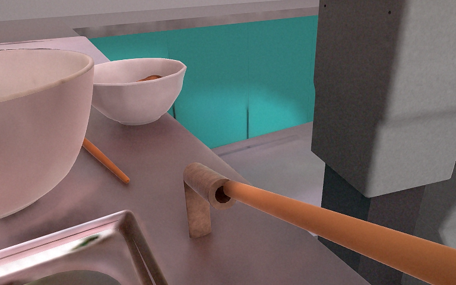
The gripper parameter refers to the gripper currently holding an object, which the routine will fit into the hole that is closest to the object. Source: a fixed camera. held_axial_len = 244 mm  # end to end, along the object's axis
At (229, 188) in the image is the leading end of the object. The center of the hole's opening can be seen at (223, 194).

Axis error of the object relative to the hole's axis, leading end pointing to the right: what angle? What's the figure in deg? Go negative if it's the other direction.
-1

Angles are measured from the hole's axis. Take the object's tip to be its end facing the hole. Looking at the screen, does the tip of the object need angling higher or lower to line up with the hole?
Higher

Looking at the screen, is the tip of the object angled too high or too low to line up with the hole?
Too low

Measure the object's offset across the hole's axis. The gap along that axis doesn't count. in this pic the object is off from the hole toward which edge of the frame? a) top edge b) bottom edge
a

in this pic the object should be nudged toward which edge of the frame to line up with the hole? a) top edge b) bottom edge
b

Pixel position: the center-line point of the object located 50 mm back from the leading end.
(292, 211)

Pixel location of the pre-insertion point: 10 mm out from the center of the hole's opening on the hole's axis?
(231, 200)

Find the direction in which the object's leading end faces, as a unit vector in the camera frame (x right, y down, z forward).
[-0.36, -0.01, 0.93]

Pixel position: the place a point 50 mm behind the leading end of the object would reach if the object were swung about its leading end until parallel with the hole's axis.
(290, 225)

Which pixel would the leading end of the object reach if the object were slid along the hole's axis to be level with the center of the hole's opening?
(228, 187)

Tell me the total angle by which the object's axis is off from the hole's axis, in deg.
5°
